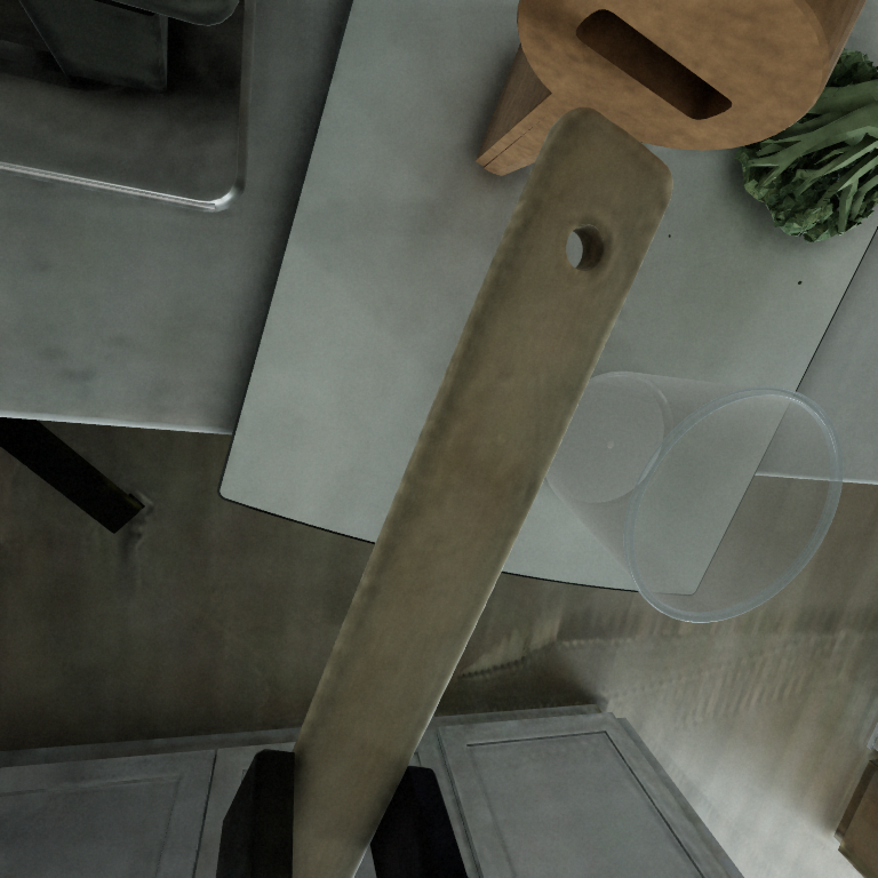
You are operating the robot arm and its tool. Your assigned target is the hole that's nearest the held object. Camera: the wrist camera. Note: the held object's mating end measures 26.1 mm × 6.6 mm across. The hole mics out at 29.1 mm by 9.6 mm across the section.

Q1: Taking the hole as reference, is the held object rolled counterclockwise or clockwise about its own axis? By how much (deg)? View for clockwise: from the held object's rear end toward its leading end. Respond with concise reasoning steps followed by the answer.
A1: Across its leading end, its midline runs from [576, 101] to [667, 171]
Matched to the hole, that would run from [574, 102] to [670, 170]
So it's rolled about 3° clockwise
=> Clockwise, 3 degrees
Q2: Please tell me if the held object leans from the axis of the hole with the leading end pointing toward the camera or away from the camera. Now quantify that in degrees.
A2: Away, 4 degrees
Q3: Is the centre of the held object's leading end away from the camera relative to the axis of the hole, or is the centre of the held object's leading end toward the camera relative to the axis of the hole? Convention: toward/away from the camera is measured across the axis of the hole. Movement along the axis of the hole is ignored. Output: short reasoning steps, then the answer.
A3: Leading end at [624, 137], hole at [654, 70]
Gap along the axis ≈ 10.2 mm
Pushed straight in, it lands at [651, 76]
Its miss has a component of 6.9 px away from the camera
Scale that way ≈ 3.78 px/mm
Offset = 6.9 / 3.78 = 1.8 mm
=> Away
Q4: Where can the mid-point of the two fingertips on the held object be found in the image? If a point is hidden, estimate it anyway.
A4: [333, 787]
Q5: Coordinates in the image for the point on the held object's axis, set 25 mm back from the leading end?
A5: [563, 275]
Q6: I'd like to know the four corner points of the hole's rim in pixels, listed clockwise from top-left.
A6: [569, 33], [601, 3], [738, 106], [697, 123]
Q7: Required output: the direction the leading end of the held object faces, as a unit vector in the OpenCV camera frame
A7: [0.39, -0.91, -0.12]
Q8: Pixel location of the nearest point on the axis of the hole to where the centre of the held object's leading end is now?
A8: [627, 133]
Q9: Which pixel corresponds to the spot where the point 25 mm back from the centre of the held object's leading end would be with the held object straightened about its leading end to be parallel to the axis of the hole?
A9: [564, 277]
